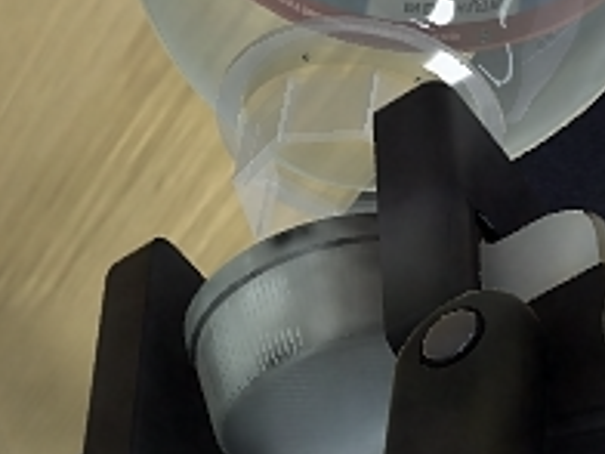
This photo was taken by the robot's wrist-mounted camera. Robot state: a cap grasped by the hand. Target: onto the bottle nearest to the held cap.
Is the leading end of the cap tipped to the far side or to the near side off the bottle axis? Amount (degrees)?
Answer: 3 deg to the near side

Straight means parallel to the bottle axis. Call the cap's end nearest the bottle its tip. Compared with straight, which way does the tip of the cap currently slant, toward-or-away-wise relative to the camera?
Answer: Toward the camera

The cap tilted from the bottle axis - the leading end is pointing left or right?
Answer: left

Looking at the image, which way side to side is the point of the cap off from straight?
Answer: Left

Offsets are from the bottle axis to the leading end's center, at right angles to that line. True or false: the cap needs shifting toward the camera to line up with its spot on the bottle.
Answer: False

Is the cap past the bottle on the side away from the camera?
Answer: No
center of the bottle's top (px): (344, 205)
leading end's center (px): (331, 302)
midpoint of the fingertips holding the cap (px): (328, 238)
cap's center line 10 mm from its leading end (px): (356, 390)
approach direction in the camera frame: [0.13, -0.78, 0.61]
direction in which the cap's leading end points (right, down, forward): [-0.24, -0.82, 0.52]
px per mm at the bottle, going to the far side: 6.4
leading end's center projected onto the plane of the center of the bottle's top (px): (355, 173)
